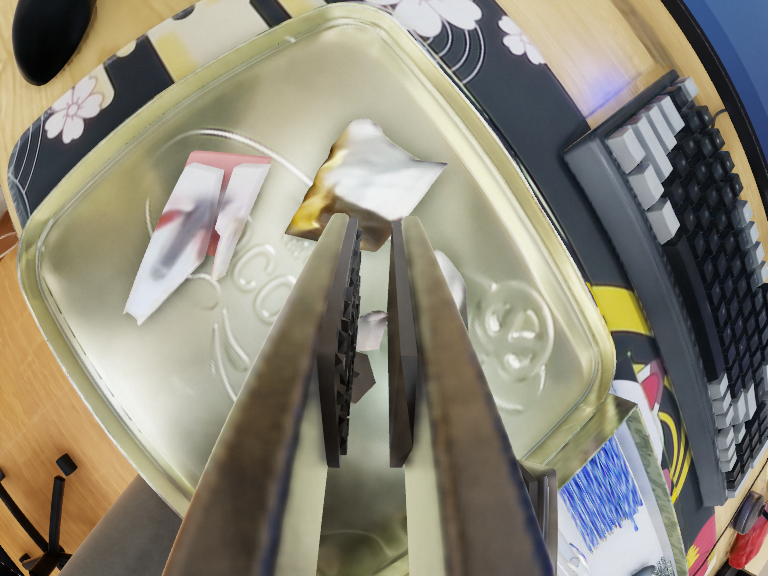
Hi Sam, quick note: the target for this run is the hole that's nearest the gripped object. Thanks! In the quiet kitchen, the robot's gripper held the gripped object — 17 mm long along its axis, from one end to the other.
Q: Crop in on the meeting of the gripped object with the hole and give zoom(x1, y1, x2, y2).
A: zoom(300, 280, 420, 400)
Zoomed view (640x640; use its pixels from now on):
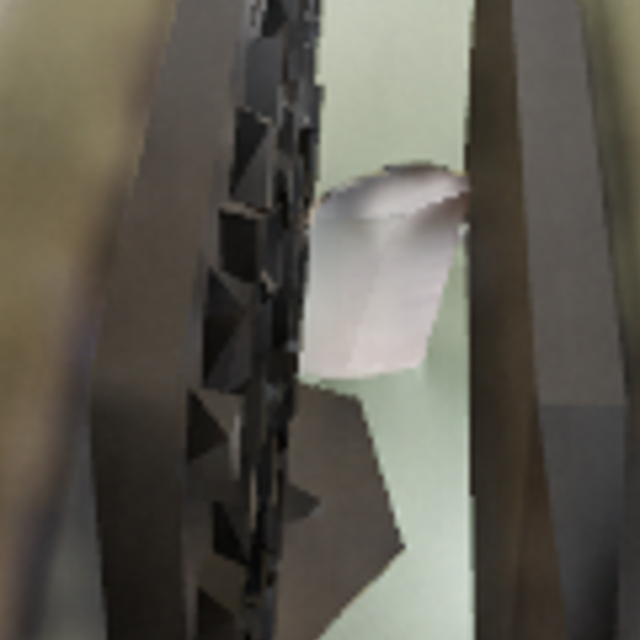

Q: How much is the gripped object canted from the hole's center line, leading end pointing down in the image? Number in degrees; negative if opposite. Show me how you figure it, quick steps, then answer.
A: Leading end at (345, 368)
10 mm back along its center line: (377, 260)
If it were straight, that would be at (390, 307)
The difference has a component of 48.7 px up in the image
At about 20.94 px/mm, that's 48.7 / 20.94 = 2.3 mm
Its back end leans asin(2.3 / 10) = 13° that way, so its leading end points down in the image
=> +13

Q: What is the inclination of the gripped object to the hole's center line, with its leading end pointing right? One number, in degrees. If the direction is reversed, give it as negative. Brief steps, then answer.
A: Leading end at (345, 368)
10 mm back along its center line: (377, 260)
If it were straight, that would be at (390, 307)
The difference has a component of 12.7 px left
At about 21.73 px/mm, that's 12.7 / 21.73 = 0.6 mm
Its back end leans asin(0.6 / 10) = 3° that way, so its leading end points right
=> +3

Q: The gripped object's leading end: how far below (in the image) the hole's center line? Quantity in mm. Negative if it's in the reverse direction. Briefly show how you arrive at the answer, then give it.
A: Leading end at (345, 368), hole at (251, 504)
Gap along the axis ≈ 16.5 mm
Pushed straight in, it lands at (287, 447)
Its miss has a component of 59.5 px up in the image
Scale that way ≈ 17.01 px/mm
Offset = 59.5 / 17.01 = 3.5 mm
=> -3.5
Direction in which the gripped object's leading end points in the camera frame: [-0.18, 0.63, 0.76]
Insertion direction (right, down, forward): [-0.25, 0.42, 0.87]
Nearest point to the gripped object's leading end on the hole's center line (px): (304, 434)
